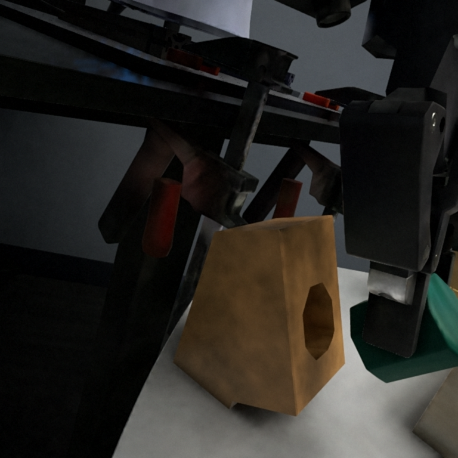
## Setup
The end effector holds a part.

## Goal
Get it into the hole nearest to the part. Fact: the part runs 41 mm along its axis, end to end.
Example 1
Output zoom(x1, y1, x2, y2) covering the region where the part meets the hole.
zoom(208, 208, 458, 458)
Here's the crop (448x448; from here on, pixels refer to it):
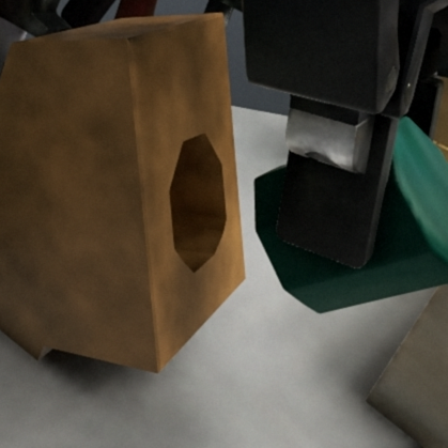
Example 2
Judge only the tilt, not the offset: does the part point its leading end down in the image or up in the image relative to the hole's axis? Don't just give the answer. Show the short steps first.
Leading end at [295, 237]
30 mm back along its center line: [397, 206]
If it were straight, that would be at [413, 250]
The difference has a component of 43.0 px up in the image
At about 4.01 px/mm, that's 43.0 / 4.01 = 10.7 mm
Its rear end leans asin(10.7 / 30) = 21° that way, so its leading end points down in the image
Answer: Down
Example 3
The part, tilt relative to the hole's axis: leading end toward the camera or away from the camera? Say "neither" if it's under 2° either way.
Away
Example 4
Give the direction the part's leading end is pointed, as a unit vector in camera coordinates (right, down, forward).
[-0.66, 0.43, 0.62]
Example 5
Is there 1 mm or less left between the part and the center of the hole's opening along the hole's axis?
No
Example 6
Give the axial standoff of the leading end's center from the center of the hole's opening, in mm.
28.9 mm
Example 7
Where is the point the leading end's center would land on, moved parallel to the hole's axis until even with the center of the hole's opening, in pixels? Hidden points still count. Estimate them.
[198, 226]
